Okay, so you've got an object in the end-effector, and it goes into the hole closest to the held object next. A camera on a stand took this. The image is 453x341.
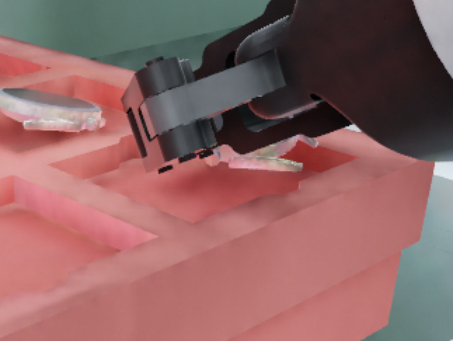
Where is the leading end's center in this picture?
(232, 145)
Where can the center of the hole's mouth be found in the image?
(204, 161)
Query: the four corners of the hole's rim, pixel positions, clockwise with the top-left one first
(38, 161), (205, 112), (370, 160), (202, 227)
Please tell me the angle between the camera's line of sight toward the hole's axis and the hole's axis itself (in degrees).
70.7°
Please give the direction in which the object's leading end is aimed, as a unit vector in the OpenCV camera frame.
[-0.04, 0.79, 0.61]
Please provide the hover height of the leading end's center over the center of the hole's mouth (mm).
4.0 mm
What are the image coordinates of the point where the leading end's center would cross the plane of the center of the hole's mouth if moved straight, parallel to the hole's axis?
(231, 155)
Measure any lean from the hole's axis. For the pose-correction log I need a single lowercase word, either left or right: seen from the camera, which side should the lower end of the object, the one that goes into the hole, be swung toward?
right
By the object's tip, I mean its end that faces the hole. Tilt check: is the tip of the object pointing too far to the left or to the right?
left
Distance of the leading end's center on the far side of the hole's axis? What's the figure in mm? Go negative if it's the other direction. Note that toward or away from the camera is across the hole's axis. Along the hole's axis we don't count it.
7.7
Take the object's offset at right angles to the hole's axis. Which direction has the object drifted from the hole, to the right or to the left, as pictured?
It has drifted to the right.
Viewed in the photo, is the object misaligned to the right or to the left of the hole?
Right
